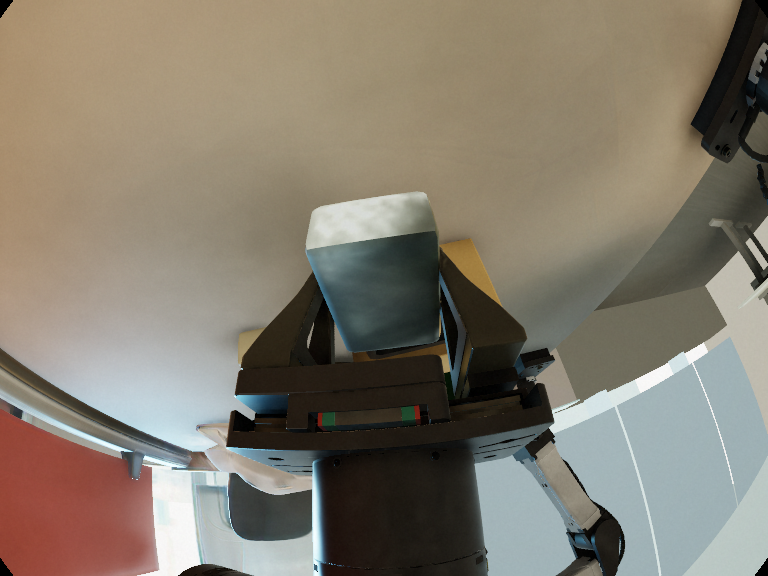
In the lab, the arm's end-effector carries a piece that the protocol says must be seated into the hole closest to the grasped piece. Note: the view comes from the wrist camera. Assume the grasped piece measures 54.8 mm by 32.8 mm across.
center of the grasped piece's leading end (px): (391, 327)
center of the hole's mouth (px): (410, 323)
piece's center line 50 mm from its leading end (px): (379, 268)
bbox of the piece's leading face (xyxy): [348, 302, 439, 354]
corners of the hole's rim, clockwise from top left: (364, 311), (444, 292), (459, 336), (373, 356)
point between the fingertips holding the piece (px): (380, 260)
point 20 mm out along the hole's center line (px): (408, 308)
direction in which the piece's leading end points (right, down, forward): [0.14, 0.66, 0.74]
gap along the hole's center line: 17.3 mm
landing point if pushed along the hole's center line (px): (394, 339)
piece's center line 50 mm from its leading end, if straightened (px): (380, 280)
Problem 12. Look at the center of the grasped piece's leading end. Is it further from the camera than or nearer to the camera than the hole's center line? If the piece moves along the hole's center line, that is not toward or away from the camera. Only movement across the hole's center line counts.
nearer
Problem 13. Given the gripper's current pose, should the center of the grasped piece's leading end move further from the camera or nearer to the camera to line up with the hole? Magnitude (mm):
further, 9.6 mm
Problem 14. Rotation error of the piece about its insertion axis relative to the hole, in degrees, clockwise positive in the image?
+7
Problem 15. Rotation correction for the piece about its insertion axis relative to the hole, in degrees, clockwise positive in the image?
-7
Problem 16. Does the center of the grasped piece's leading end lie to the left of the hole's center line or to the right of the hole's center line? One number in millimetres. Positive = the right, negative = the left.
-12.1
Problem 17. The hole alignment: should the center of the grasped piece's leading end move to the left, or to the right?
right
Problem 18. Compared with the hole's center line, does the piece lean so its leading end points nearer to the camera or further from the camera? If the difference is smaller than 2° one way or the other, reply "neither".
nearer
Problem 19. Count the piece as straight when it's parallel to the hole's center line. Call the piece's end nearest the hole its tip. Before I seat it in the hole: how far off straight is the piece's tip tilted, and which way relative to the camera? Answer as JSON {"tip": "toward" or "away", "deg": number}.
{"tip": "toward", "deg": 8}
